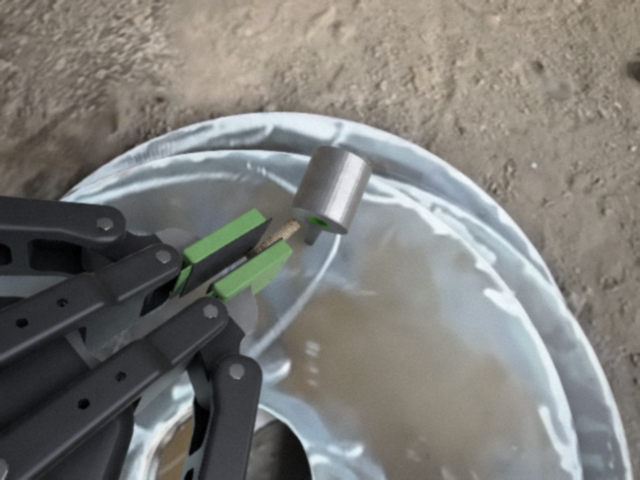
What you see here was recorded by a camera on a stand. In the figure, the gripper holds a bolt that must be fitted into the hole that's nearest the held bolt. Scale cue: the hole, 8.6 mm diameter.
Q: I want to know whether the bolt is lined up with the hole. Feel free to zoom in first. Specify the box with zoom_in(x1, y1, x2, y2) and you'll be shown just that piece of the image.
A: zoom_in(240, 180, 340, 280)
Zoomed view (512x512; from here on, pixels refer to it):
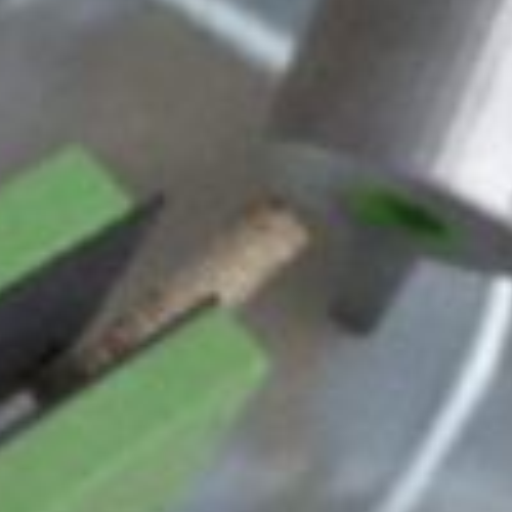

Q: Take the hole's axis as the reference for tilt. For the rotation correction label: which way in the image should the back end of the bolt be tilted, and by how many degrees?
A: Right, 25.5°

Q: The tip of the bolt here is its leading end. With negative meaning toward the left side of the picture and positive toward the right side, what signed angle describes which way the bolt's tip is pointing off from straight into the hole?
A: +25.5°

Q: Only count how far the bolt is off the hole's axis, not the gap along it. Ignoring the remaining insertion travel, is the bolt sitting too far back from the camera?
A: Yes.

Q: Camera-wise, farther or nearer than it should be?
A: Farther

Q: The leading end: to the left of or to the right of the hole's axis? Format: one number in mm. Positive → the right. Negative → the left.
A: -8

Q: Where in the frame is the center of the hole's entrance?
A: (401, 213)

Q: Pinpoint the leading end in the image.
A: (287, 216)

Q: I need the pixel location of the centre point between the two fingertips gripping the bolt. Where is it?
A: (136, 333)

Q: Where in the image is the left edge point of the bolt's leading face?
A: (263, 189)

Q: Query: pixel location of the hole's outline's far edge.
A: (395, 223)

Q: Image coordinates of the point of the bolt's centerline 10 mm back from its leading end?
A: (196, 298)

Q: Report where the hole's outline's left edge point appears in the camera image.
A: (351, 192)

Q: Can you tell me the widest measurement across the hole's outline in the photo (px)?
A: 107 px

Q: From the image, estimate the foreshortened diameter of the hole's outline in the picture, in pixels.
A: 24 px

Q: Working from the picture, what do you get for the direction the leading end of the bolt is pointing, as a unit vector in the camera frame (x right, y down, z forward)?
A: [0.74, -0.66, 0.12]

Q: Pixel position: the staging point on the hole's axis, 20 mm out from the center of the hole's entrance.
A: (306, 444)

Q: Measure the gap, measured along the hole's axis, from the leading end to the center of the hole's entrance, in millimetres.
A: 3 mm

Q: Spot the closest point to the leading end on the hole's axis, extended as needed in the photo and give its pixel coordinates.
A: (387, 246)

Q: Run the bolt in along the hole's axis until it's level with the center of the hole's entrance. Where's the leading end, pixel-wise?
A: (301, 184)

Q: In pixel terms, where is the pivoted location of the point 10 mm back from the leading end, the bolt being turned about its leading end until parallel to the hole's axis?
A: (240, 328)
